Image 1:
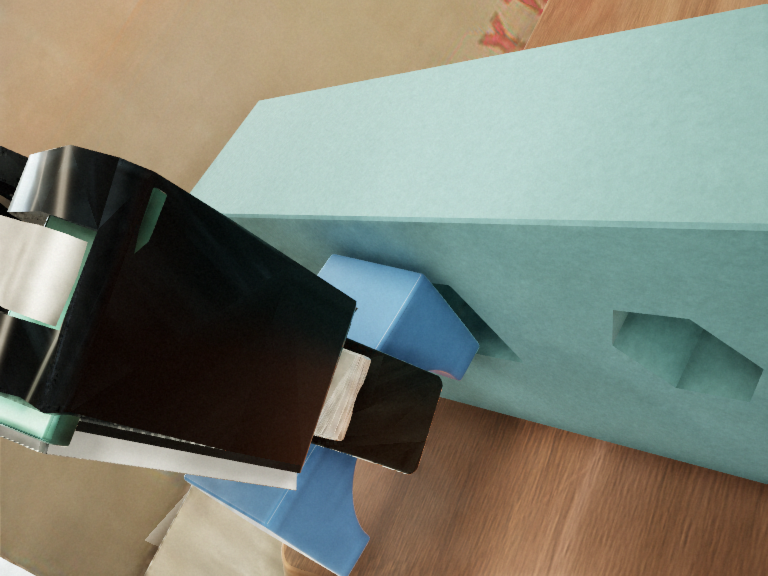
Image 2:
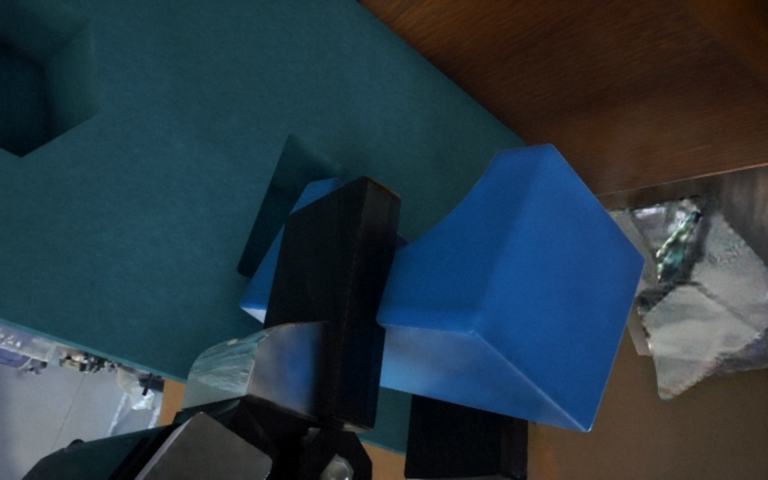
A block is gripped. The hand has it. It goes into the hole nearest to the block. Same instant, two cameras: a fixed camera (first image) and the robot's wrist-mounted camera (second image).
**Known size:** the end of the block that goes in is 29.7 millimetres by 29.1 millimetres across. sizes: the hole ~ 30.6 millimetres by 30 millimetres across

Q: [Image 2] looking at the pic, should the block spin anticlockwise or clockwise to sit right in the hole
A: anticlockwise

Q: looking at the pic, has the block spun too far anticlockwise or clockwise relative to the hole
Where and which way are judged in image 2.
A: clockwise

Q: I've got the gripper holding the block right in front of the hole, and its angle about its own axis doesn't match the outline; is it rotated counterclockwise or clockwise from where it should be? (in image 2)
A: It's rotated 10° clockwise from where it should be.

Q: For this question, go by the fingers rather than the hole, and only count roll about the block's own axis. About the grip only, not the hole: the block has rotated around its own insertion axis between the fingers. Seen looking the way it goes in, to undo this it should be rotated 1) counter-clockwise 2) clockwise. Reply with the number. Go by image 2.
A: 1

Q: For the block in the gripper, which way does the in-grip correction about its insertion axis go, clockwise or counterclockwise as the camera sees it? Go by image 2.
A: counterclockwise

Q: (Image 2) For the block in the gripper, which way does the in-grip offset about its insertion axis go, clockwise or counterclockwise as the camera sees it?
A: clockwise

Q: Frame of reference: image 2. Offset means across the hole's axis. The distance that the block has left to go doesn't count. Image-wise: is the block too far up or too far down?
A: Too far down

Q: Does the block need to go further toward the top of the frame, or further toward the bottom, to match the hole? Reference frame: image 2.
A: Further toward the top

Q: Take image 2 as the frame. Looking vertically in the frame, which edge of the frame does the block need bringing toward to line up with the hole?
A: The top edge
